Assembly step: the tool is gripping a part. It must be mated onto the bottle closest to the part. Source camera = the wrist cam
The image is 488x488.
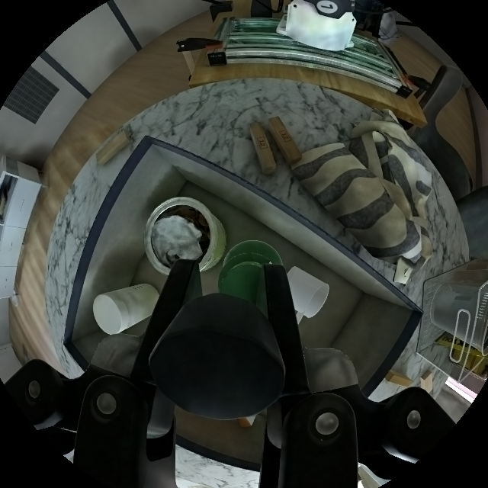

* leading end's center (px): [222, 338]
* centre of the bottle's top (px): [247, 292]
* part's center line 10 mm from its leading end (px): [217, 368]
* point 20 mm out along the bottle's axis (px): [244, 308]
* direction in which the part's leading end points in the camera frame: [0.00, -0.10, 1.00]
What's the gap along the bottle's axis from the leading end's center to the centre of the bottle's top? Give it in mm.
Hard to tell when looking along the axis: about 20 to 31 mm. A side view would settle it.
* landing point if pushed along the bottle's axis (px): [235, 306]
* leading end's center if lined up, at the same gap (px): [241, 318]
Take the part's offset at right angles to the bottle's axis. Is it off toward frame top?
No
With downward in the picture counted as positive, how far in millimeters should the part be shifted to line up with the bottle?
-5 mm
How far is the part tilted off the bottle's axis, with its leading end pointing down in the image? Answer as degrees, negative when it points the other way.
-8
